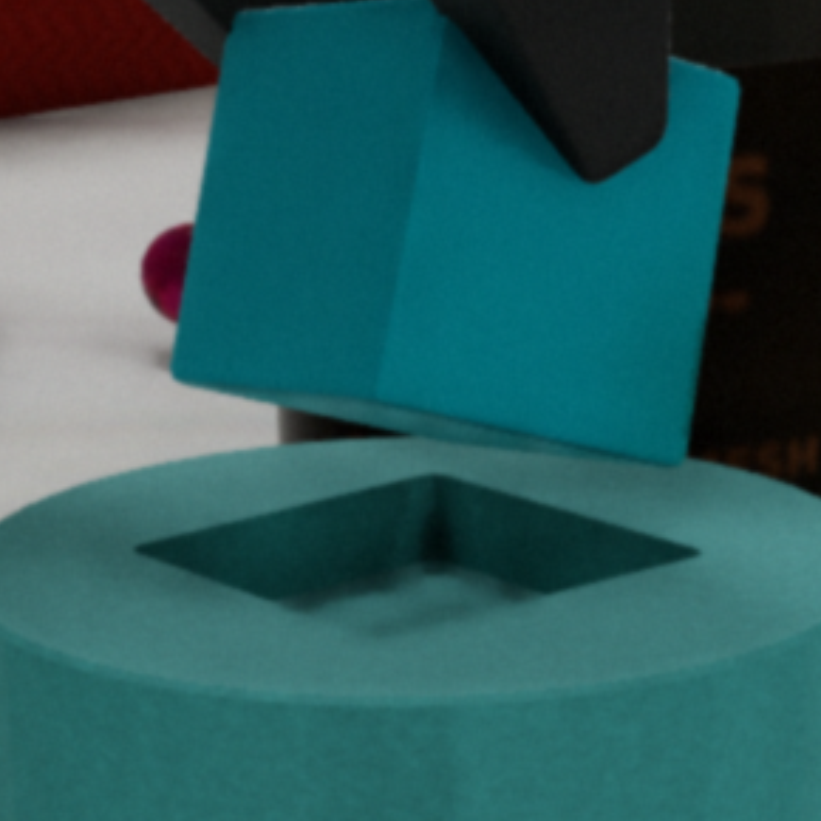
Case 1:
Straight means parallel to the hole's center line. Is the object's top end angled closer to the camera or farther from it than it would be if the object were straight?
It's angled farther from the camera.

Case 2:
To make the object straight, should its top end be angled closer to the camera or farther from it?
It should be angled closer to the camera.

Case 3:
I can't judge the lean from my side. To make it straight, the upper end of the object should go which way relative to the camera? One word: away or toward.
toward

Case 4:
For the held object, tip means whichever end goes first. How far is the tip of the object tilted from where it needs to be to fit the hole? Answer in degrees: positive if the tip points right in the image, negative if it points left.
-12°

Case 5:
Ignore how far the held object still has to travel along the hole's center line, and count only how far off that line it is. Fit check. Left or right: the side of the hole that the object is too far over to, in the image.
Right
